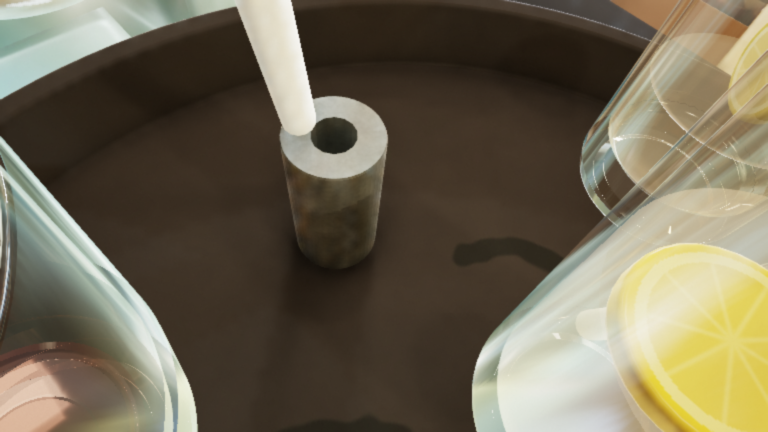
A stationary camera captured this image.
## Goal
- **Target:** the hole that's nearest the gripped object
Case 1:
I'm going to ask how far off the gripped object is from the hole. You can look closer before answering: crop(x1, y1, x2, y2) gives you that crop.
crop(210, 30, 420, 240)
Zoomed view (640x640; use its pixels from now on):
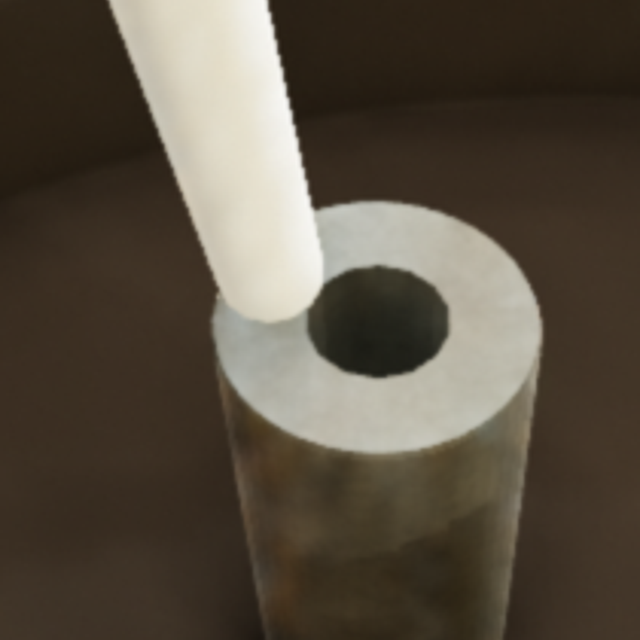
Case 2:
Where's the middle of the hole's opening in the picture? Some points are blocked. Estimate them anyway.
(378, 320)
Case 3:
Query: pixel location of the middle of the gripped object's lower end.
(270, 273)
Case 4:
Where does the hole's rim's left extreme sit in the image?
(304, 323)
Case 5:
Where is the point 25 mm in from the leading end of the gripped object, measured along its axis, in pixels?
(211, 74)
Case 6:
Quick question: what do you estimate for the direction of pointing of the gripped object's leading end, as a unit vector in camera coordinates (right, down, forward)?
[-0.04, 0.26, 0.96]
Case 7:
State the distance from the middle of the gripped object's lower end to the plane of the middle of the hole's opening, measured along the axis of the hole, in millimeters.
3.2 mm
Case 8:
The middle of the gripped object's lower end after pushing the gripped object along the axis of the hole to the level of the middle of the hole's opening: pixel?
(273, 302)
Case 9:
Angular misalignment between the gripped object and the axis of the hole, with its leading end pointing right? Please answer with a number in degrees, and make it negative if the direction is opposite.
3.9
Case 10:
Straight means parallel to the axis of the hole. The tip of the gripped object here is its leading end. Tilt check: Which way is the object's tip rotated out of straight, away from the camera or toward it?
The tip is rotated 14.9° away from the camera.
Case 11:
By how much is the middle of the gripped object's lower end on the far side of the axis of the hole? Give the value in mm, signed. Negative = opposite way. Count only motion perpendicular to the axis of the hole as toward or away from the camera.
2.3
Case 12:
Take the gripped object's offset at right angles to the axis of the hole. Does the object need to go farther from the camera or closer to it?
Closer to the camera, by 2.3 mm.
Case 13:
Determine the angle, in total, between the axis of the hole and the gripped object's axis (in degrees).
15.4 degrees
